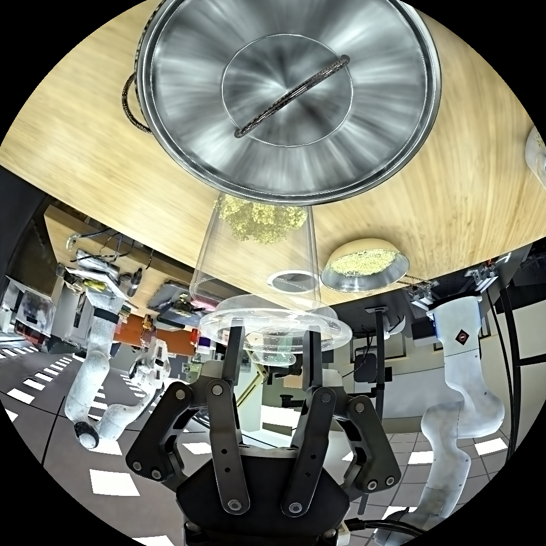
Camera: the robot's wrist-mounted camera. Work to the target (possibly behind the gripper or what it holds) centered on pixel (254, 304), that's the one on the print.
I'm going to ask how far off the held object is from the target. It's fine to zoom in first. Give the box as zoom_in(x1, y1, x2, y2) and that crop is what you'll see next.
zoom_in(150, 190, 450, 490)
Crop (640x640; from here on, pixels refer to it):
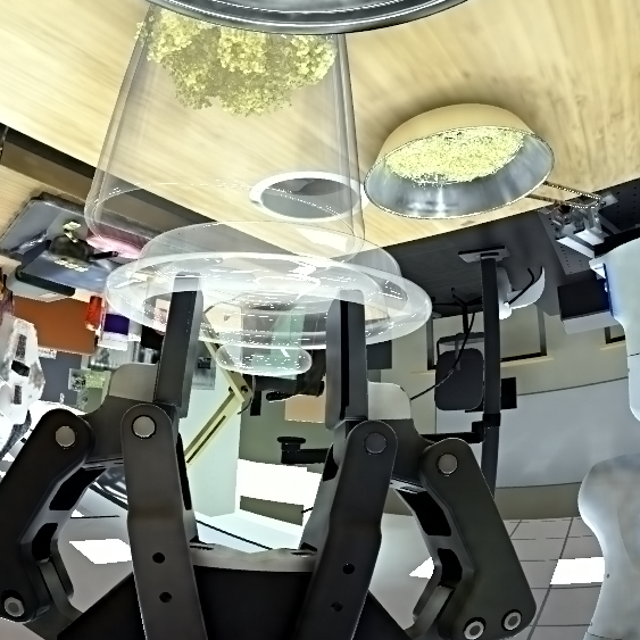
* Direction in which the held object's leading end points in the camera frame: [0.07, -0.86, 0.51]
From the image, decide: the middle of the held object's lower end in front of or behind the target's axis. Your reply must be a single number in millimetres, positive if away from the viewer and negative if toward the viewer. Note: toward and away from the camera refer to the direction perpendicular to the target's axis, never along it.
-4.5
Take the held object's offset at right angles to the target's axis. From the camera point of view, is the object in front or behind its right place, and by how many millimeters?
In front, 4.5 mm
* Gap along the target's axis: 9.0 mm
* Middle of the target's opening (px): (222, 244)
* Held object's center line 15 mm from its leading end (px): (266, 322)
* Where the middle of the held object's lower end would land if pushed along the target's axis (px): (270, 243)
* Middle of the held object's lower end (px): (269, 272)
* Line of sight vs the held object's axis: 72 degrees
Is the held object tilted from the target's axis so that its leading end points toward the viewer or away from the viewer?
Away
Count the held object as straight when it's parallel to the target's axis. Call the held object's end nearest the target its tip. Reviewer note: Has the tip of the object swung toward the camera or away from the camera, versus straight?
The tip has swung 3° away from the camera.
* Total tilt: 3 degrees
